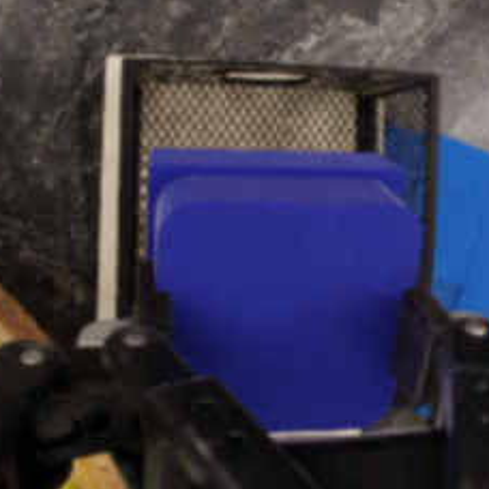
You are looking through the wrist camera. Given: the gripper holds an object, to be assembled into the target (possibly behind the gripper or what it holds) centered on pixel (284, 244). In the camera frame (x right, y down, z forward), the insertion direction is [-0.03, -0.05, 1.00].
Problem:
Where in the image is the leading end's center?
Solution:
[260, 261]
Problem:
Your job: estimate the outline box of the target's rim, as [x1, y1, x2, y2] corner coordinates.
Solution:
[124, 61, 430, 412]
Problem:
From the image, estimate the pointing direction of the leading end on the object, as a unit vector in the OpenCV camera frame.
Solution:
[0.01, -0.31, 0.95]
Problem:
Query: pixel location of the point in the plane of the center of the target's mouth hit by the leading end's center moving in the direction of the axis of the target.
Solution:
[251, 255]
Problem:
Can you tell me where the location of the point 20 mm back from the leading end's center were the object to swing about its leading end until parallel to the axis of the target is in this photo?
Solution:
[277, 273]
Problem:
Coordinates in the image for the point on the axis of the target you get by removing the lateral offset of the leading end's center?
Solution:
[296, 250]
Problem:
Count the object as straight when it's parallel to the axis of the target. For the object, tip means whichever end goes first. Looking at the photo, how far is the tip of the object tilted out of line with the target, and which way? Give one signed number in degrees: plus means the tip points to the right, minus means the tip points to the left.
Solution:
2°
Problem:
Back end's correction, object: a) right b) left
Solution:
a
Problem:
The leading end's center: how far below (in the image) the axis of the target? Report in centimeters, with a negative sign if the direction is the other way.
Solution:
0.3
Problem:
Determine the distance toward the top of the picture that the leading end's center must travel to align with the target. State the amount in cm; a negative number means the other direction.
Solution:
0.3
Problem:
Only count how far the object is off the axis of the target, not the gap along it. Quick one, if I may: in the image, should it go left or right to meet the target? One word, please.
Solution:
right
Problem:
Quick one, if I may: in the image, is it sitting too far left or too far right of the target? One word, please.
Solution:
left
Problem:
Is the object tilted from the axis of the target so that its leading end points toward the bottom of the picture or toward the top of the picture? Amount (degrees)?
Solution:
up, 15°
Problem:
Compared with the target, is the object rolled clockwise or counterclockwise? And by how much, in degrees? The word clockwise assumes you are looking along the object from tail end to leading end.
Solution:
counterclockwise, 1°
